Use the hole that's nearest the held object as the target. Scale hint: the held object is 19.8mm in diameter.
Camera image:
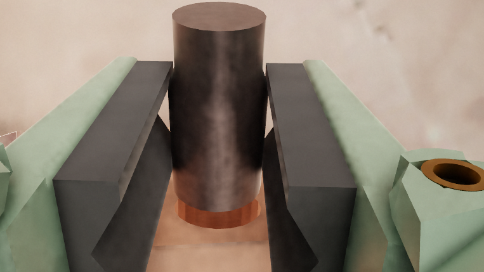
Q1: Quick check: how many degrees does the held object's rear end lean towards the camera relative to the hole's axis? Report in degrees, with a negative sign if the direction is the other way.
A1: 12
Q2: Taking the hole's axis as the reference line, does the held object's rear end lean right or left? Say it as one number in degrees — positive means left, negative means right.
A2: 0
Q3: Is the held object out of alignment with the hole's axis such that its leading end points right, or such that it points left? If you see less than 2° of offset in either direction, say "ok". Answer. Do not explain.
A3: ok
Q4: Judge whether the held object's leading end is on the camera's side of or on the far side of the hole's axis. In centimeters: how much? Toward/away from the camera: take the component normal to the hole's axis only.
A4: 0.57 cm to the camera's side
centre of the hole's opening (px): [217, 206]
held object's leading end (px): [216, 183]
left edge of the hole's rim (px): [174, 205]
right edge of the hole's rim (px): [261, 207]
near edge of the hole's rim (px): [217, 229]
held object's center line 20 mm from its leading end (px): [217, 104]
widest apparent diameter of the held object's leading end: 88 px
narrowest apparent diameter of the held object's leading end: 54 px
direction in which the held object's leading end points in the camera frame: [-0.02, 0.82, 0.58]
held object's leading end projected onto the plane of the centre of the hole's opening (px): [215, 218]
